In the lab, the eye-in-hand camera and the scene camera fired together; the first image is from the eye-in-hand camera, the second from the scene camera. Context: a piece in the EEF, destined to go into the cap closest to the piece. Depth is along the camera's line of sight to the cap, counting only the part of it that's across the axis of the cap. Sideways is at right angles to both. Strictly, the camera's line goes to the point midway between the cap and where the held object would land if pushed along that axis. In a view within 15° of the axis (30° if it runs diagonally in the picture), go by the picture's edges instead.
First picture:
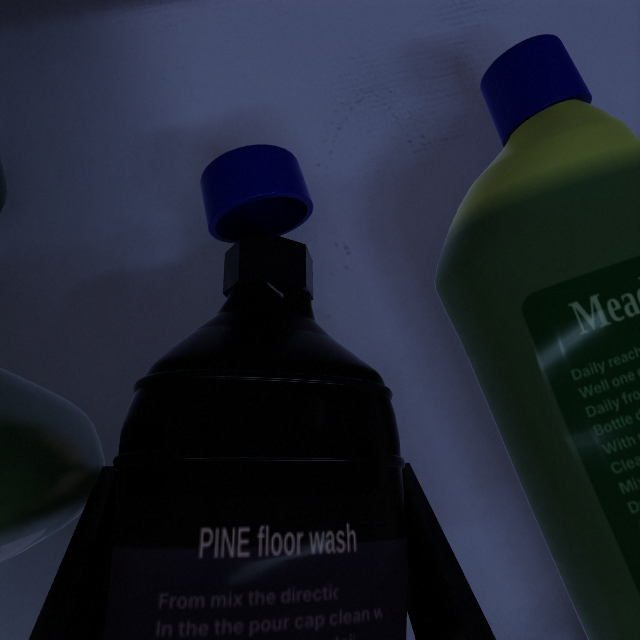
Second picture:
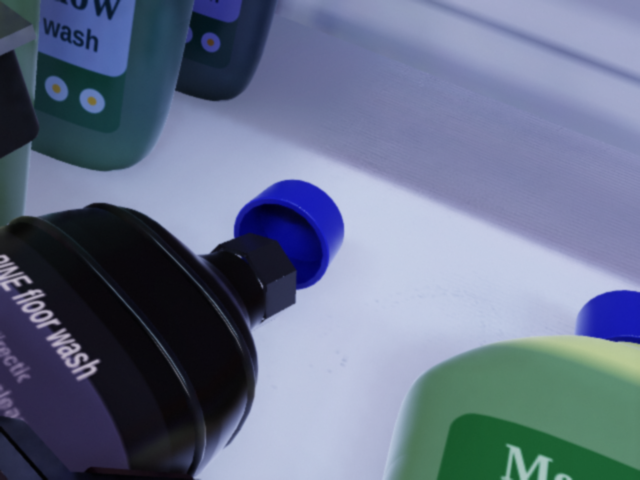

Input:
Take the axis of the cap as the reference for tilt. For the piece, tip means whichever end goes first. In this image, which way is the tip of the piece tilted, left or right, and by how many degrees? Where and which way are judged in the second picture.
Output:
Right, 17 degrees
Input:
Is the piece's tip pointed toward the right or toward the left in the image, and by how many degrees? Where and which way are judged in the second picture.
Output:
Toward the right, 17°
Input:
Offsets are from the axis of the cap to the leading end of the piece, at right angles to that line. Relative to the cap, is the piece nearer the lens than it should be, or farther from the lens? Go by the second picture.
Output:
Farther
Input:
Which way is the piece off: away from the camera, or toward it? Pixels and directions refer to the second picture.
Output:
away
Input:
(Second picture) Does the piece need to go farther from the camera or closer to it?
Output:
Closer to the camera, by 5.3 mm.
